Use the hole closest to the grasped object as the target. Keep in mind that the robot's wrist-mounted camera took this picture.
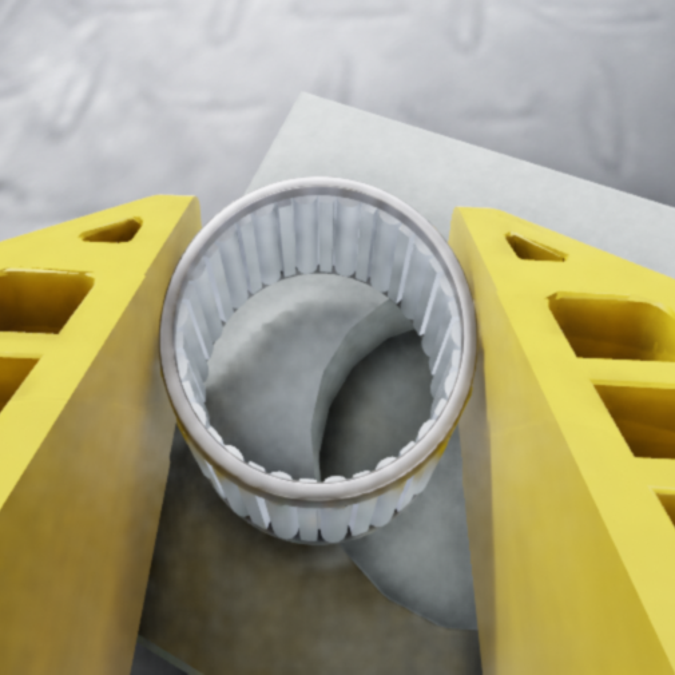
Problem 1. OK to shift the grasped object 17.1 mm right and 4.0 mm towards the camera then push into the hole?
No. Swing the grasped object's rear end 4° left, pivoting on its lower end. Then make that move, and push it straight in.
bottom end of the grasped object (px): [318, 387]
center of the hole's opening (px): [462, 434]
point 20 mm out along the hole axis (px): [474, 376]
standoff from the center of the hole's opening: 2.9 mm
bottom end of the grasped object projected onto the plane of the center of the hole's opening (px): [320, 395]
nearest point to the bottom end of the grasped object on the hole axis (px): [464, 427]
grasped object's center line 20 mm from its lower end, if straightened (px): [304, 323]
